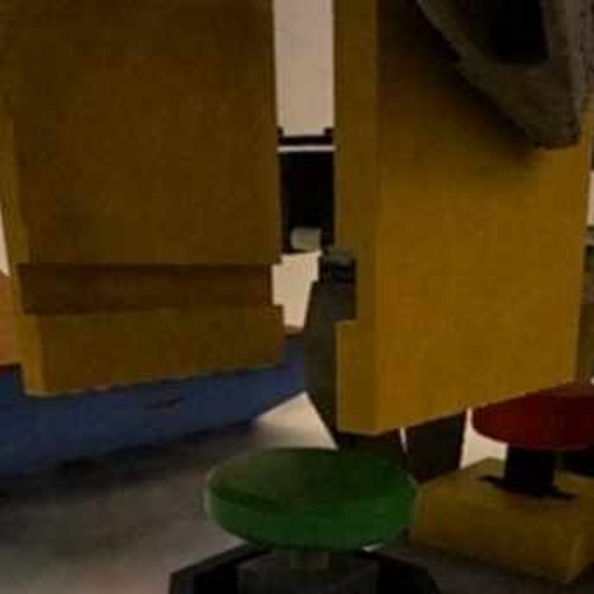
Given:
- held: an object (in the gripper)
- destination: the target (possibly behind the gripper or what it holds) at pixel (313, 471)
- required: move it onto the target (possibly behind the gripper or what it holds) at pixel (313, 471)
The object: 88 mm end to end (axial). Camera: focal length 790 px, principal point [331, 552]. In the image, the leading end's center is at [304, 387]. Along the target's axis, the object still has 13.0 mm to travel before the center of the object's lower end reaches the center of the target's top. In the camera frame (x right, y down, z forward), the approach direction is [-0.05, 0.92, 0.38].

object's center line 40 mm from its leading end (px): [295, 60]
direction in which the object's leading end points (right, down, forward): [0.02, 0.95, 0.32]
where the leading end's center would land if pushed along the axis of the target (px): [301, 476]
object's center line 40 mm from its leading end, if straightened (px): [314, 55]

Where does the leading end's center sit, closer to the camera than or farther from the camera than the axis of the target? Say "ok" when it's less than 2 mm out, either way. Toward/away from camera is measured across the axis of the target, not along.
closer

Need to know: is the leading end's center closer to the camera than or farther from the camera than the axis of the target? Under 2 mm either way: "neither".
closer

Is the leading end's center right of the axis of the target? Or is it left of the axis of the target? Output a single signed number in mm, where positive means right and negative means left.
-1.8

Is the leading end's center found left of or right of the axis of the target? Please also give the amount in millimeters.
left, 1.8 mm

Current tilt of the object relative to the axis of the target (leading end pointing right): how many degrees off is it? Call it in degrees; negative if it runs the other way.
3

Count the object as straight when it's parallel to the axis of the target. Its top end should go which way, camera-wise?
Toward the camera.

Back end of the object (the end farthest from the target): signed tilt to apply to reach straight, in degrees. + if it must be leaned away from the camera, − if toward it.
-3°
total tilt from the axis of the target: 5°
